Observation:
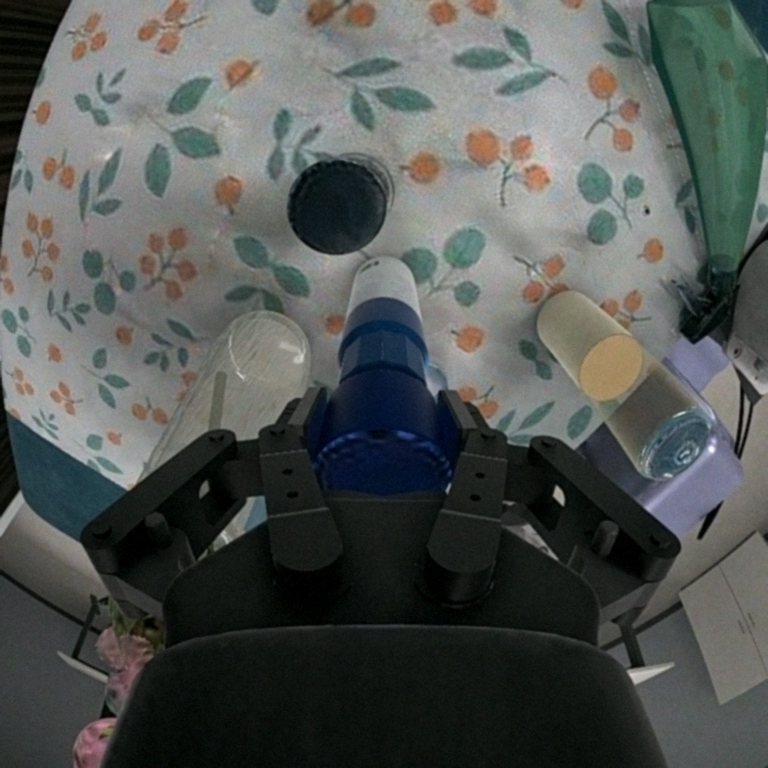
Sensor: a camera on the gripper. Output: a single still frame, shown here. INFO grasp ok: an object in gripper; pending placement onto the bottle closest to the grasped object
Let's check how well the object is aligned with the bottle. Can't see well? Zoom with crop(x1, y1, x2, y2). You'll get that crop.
crop(300, 320, 480, 500)
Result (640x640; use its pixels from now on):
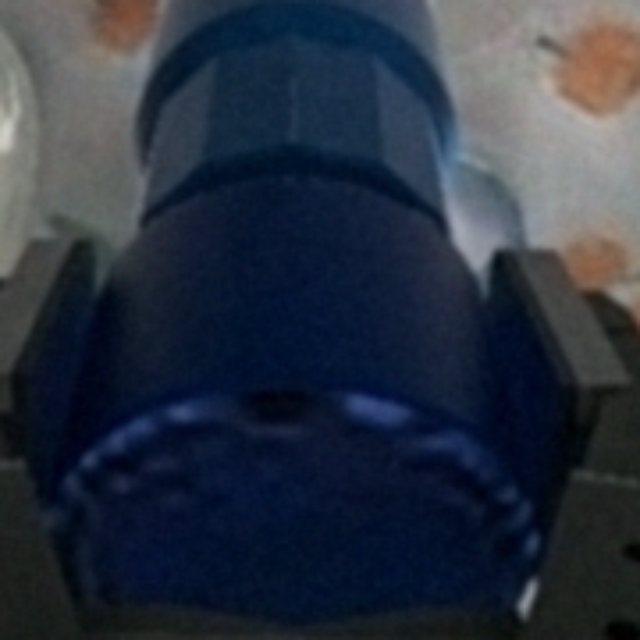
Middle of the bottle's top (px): [292, 290]
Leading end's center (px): [291, 339]
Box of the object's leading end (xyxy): [95, 176, 489, 473]
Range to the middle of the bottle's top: 16.6 cm
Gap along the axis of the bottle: 0.009 m
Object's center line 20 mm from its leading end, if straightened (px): [289, 455]
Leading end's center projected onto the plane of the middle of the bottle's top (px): [292, 292]
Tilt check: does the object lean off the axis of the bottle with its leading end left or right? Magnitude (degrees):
0°
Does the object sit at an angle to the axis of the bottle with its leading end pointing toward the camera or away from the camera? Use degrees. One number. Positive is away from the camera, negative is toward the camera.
-4
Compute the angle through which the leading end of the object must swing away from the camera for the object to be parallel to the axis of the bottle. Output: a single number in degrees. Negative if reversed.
4
